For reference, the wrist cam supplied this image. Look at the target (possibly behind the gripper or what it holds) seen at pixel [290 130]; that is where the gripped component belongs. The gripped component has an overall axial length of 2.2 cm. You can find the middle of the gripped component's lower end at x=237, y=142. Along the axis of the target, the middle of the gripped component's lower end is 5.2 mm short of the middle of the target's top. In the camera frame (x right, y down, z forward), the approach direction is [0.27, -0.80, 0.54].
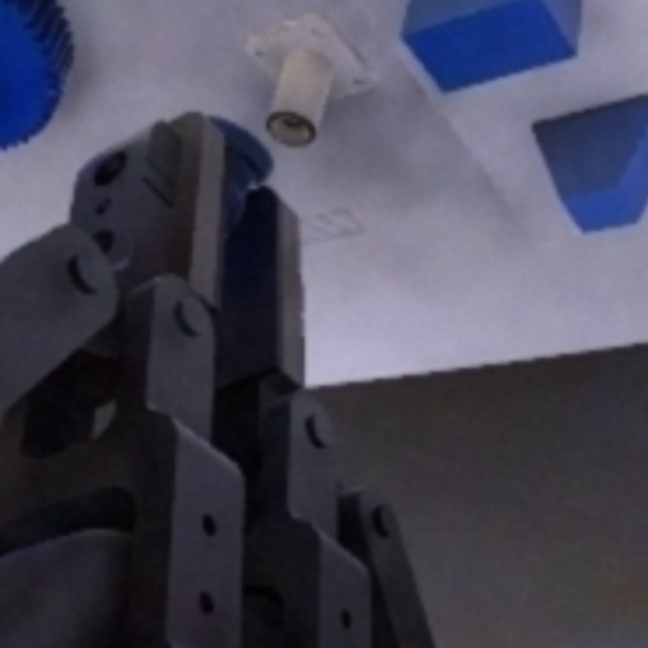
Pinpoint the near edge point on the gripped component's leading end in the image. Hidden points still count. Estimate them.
x=239, y=123

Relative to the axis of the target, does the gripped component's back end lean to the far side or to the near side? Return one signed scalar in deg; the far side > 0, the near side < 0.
16

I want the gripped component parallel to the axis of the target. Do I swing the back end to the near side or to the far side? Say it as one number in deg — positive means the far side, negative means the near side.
-16

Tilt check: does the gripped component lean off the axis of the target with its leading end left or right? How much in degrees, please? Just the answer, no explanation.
Right, 14 degrees

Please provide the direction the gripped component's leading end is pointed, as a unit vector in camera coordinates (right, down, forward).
[0.52, -0.81, 0.27]

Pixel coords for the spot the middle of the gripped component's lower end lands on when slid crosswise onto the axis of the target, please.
x=283, y=154

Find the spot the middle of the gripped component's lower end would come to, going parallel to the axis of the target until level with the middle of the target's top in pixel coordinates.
x=245, y=118
